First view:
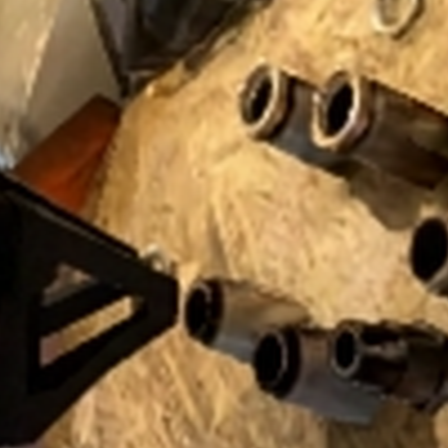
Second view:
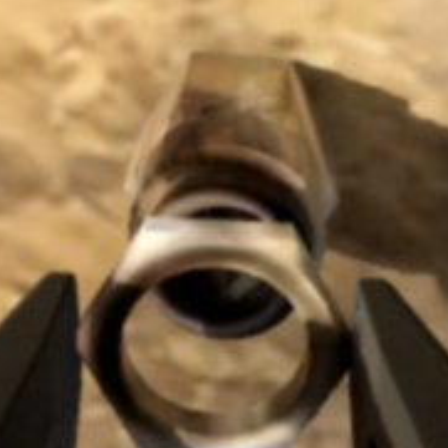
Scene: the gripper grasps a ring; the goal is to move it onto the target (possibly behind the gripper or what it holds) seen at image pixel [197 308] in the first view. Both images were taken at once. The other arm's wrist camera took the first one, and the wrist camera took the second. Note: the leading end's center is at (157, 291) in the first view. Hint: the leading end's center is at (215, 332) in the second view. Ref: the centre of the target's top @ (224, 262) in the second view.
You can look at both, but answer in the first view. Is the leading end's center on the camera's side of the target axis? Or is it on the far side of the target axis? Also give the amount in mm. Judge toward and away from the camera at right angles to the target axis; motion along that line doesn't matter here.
0 mm

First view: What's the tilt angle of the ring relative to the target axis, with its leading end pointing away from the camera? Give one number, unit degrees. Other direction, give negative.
2.1

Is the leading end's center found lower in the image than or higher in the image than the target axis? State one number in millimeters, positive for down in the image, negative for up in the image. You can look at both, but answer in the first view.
-2

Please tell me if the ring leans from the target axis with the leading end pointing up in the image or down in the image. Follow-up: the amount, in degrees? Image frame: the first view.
0.1 degrees up

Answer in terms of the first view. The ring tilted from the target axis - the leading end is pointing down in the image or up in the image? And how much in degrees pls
0.1 degrees up
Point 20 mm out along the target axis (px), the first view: (153, 295)
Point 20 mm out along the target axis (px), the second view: (215, 355)
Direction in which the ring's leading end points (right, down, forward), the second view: [0.05, -0.26, 0.97]
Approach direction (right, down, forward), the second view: [0.08, -0.26, 0.96]
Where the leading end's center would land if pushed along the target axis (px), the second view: (223, 248)
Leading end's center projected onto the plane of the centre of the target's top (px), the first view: (198, 303)
